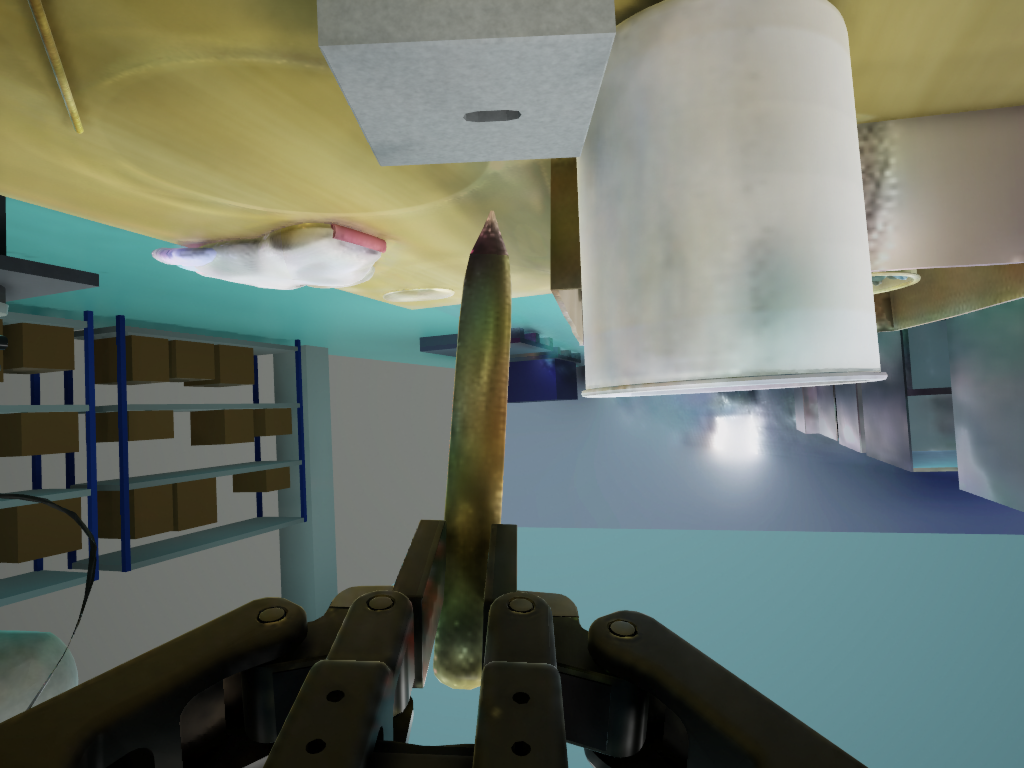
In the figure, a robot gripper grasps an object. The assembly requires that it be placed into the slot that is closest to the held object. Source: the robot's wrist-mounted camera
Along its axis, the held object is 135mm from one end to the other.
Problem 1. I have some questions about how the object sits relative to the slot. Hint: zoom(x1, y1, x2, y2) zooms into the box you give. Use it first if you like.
zoom(300, 20, 640, 360)
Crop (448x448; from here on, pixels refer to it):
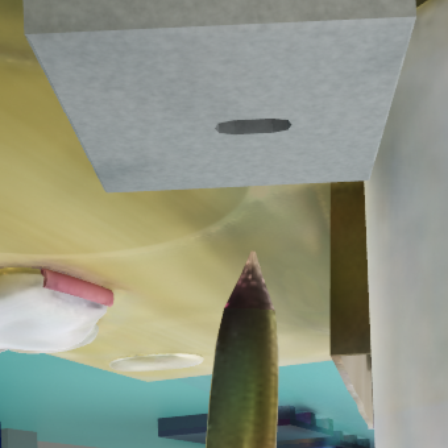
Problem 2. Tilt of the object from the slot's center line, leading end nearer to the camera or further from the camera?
Further
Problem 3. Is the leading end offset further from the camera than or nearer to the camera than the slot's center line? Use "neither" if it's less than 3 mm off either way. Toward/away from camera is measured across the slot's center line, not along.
neither
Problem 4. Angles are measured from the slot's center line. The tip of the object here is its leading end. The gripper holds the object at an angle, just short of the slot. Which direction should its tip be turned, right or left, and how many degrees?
Left, 6 degrees
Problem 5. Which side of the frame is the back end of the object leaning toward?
Left
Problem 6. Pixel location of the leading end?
(253, 251)
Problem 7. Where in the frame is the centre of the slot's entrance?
(253, 126)
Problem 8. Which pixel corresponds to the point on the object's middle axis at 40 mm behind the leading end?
(242, 412)
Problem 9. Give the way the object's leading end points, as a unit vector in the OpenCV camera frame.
[0.05, -0.96, 0.26]
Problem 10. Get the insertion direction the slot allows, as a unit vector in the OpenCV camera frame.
[-0.05, -1.00, 0.04]
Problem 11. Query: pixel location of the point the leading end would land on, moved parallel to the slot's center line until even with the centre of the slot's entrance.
(246, 126)
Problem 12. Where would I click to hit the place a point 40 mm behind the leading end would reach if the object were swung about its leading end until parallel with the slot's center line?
(262, 421)
